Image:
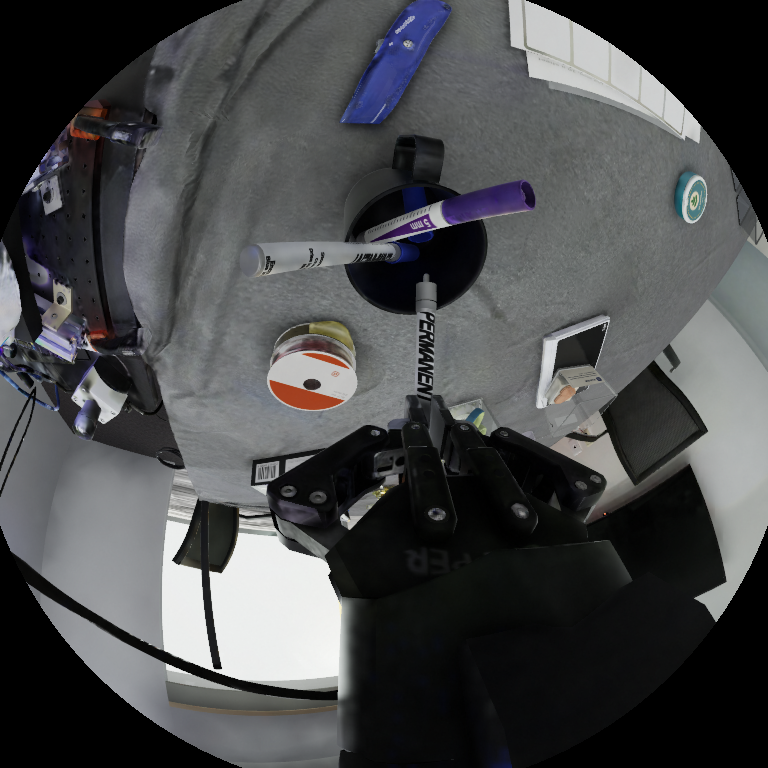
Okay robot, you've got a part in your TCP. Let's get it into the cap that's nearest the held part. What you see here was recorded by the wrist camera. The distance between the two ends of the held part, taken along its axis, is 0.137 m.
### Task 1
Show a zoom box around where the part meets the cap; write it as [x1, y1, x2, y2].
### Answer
[350, 210, 490, 350]
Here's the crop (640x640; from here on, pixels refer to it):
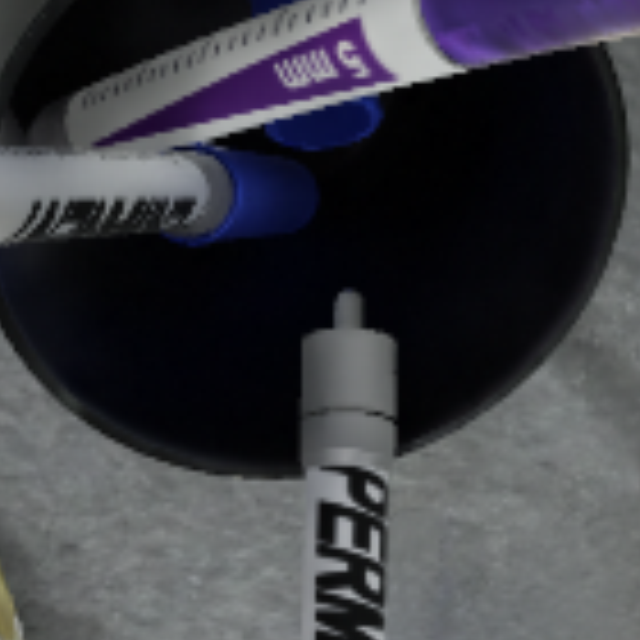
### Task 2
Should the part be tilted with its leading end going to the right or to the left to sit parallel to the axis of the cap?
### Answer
left
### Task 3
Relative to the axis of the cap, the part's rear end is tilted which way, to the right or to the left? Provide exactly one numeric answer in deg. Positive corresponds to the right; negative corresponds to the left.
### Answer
-7
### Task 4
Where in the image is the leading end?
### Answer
[349, 290]
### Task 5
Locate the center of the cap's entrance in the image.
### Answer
[323, 123]
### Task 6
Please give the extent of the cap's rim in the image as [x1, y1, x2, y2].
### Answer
[274, 100, 373, 145]
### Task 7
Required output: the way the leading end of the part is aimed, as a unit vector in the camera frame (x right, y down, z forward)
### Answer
[0.04, -1.00, -0.03]
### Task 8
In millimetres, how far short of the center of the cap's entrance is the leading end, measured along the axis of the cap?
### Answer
26.1 mm
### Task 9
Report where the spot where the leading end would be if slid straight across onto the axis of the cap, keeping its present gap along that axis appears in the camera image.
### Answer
[347, 287]
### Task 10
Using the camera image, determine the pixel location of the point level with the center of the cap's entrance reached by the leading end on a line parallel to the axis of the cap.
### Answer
[326, 128]
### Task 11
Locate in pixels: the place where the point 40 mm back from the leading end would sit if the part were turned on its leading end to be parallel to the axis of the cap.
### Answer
[382, 570]
